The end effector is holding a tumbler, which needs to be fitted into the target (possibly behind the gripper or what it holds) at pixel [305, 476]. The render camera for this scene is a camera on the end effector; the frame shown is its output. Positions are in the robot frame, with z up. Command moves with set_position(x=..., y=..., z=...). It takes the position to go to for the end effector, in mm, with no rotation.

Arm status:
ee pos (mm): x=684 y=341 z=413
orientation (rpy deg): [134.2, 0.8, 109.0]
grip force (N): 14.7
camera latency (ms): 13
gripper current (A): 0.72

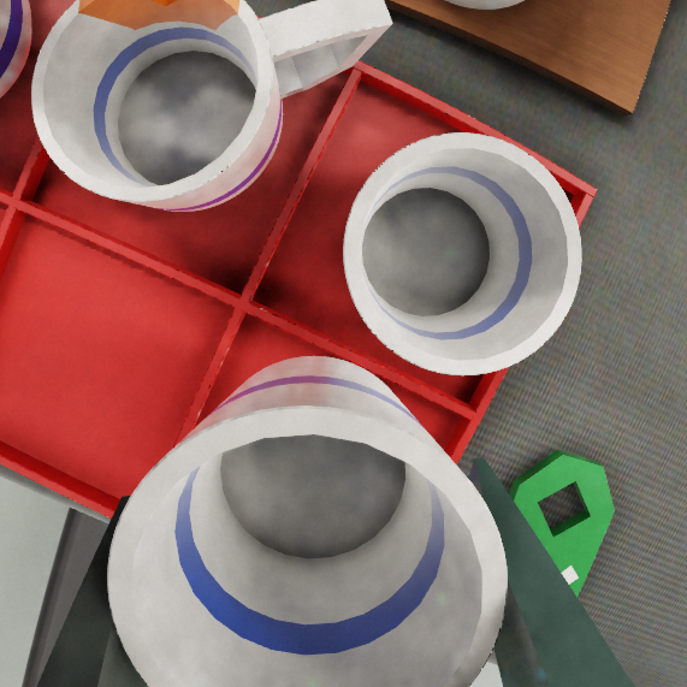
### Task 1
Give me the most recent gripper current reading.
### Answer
0.72 A

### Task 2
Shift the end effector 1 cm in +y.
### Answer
set_position(x=684, y=351, z=413)
